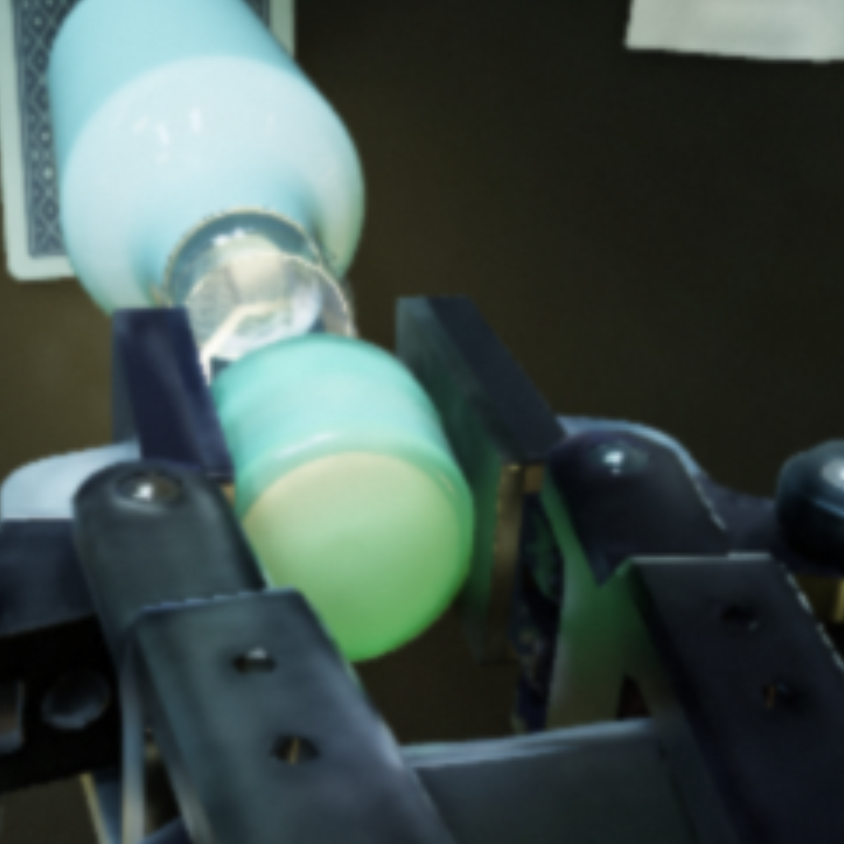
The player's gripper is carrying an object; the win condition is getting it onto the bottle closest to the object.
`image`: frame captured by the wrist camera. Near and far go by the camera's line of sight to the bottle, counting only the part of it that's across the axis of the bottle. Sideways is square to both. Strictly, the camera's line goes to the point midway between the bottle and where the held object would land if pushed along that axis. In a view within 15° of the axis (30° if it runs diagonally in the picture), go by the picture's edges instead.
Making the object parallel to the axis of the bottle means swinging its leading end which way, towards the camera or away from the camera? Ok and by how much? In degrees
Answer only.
Away, 1.2°
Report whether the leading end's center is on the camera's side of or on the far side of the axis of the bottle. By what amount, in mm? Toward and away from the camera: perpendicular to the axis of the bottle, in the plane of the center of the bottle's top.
Camera's side, 6.2 mm
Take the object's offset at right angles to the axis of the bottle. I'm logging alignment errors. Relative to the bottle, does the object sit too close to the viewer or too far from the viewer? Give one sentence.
It sits too close to the viewer.
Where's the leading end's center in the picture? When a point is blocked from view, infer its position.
(308, 451)
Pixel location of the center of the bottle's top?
(280, 376)
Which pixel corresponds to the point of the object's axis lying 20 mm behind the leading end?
(345, 553)
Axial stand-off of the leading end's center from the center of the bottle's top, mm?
32.5 mm
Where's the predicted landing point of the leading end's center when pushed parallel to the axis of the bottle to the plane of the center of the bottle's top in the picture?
(261, 331)
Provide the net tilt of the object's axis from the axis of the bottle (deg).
1.2°
